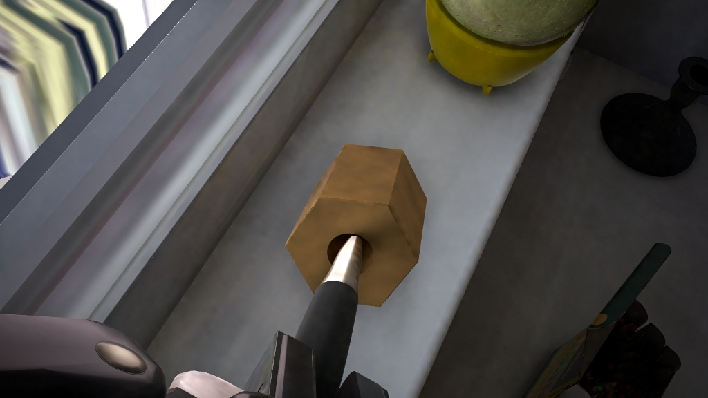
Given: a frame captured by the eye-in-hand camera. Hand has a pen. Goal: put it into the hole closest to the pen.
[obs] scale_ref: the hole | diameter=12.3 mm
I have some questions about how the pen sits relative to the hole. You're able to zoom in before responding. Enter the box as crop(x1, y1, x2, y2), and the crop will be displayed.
crop(260, 160, 430, 330)
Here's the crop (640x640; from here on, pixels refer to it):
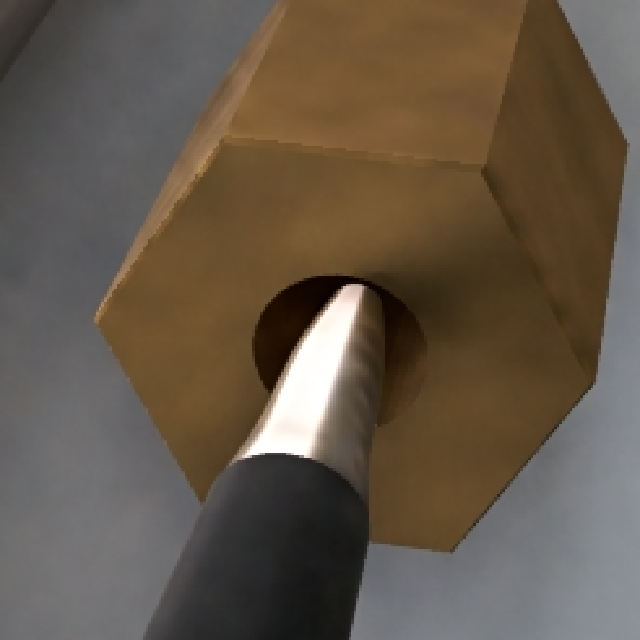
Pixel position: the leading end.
(358, 303)
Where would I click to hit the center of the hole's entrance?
(340, 354)
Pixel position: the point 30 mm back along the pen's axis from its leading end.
(265, 587)
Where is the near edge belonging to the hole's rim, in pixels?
(364, 279)
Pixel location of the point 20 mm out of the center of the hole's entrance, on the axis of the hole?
(289, 508)
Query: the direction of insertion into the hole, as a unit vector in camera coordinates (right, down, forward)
[0.15, -0.41, 0.90]
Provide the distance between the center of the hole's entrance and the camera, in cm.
17.7 cm
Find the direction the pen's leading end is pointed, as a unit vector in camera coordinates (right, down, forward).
[0.18, -0.50, 0.85]
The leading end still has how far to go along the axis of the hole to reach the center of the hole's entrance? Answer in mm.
1 mm
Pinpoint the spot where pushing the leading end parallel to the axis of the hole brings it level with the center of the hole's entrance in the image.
(360, 295)
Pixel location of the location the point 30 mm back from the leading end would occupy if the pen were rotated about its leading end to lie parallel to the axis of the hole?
(279, 545)
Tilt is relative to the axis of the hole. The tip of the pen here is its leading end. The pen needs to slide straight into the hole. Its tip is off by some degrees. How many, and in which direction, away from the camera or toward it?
6.2 degrees, toward the camera.
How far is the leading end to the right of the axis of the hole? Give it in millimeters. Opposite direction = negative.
0
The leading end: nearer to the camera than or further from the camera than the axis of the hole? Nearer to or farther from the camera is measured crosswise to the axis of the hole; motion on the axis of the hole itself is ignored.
nearer
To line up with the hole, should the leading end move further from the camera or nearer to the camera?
further
